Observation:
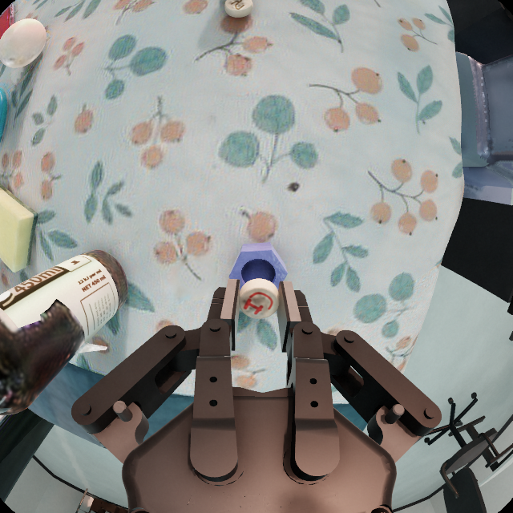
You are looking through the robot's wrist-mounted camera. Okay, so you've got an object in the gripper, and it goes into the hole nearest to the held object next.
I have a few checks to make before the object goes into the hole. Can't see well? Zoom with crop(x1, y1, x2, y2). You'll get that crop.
crop(210, 230, 310, 330)
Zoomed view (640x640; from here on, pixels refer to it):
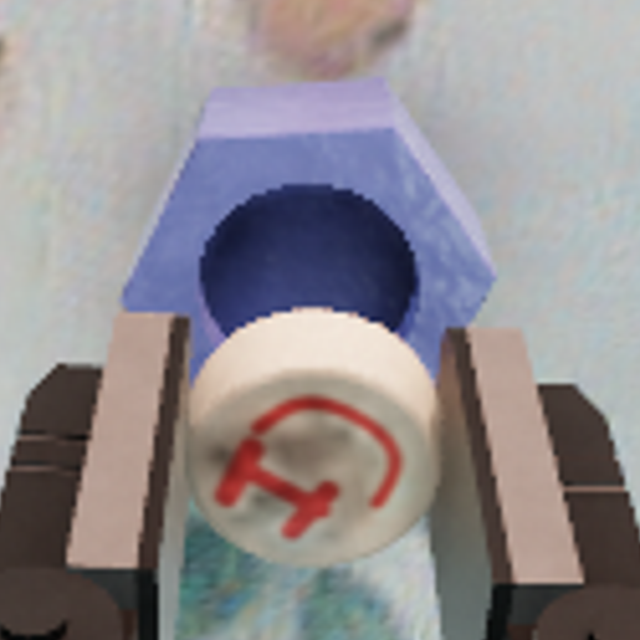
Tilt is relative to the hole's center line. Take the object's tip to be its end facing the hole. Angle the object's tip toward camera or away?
away
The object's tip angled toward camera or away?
toward
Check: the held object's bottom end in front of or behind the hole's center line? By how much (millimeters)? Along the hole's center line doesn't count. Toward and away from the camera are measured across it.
0.2 mm behind
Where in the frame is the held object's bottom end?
(313,410)
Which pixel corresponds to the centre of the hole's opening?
(307,291)
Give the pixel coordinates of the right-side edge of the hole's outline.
(419,291)
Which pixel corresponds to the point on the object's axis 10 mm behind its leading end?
(313,473)
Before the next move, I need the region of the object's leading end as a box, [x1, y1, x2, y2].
[190, 304, 436, 507]
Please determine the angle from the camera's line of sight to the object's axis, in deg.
34
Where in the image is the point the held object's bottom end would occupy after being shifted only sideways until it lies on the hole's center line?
(306,408)
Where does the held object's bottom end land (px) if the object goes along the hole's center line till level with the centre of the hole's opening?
(313,292)
